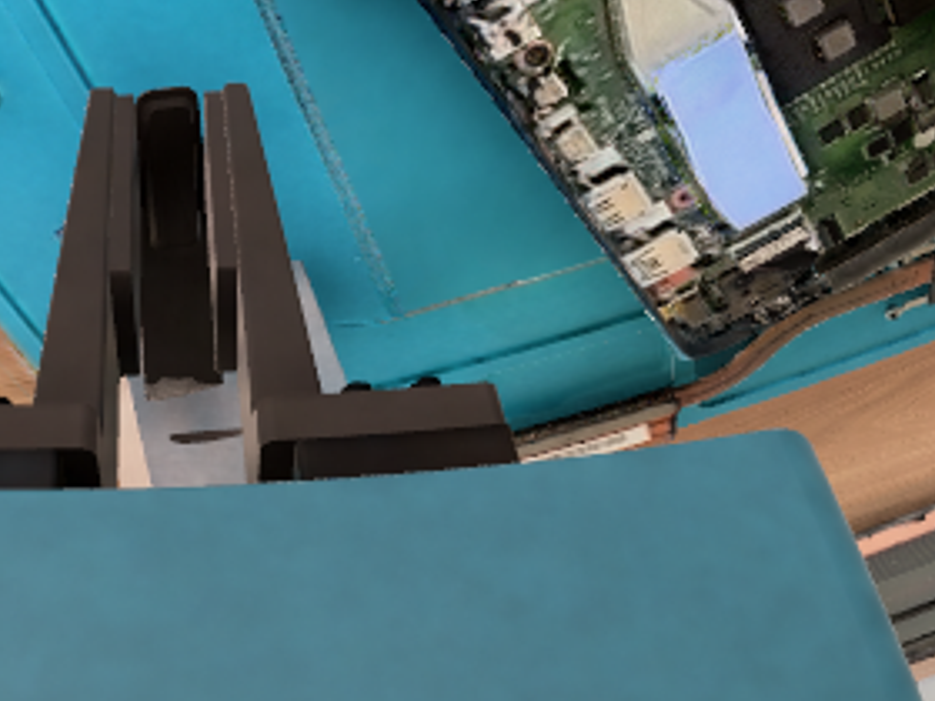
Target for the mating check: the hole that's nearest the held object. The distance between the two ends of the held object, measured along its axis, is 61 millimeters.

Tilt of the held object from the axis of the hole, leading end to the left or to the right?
Right
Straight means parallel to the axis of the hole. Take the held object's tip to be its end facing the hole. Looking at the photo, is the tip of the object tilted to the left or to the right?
To the right.
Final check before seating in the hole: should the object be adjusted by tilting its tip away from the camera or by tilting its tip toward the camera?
It should be adjusted by tilting its tip 17° away from the camera.
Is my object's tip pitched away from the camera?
No.
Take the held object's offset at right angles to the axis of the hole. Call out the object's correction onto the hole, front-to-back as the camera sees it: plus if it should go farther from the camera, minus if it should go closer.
+1.8 mm
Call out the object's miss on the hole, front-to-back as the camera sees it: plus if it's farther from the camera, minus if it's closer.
-1.8 mm
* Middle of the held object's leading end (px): (184, 396)
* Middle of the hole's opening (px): (208, 436)
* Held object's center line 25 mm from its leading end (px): (178, 281)
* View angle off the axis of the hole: 35°
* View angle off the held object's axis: 54°
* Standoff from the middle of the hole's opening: 13.6 mm
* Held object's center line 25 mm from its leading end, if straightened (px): (202, 312)
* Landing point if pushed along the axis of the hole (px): (175, 436)
